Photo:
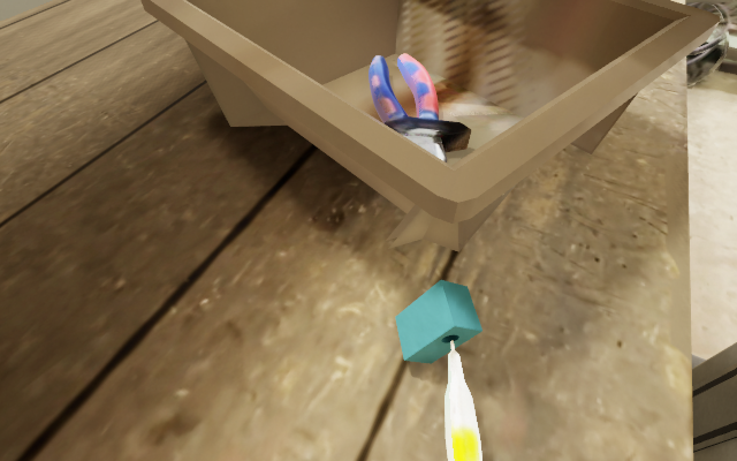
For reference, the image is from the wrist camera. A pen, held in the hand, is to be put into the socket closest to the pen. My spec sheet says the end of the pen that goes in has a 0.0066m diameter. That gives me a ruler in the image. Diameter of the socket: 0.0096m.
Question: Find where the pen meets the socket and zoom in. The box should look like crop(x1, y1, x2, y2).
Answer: crop(390, 290, 510, 410)
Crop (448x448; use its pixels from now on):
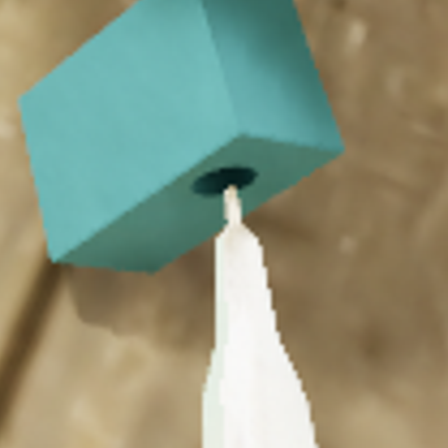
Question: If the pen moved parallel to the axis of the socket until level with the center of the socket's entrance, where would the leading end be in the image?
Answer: (226, 174)
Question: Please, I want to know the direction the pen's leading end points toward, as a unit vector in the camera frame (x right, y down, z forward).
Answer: [0.02, -0.78, 0.62]
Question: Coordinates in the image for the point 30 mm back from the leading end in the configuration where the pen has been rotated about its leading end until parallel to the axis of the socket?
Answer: (293, 407)
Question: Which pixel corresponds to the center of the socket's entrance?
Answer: (224, 181)
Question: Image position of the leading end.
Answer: (230, 189)
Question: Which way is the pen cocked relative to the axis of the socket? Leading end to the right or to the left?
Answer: right
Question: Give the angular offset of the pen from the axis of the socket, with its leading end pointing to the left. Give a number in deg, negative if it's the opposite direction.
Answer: -9.2
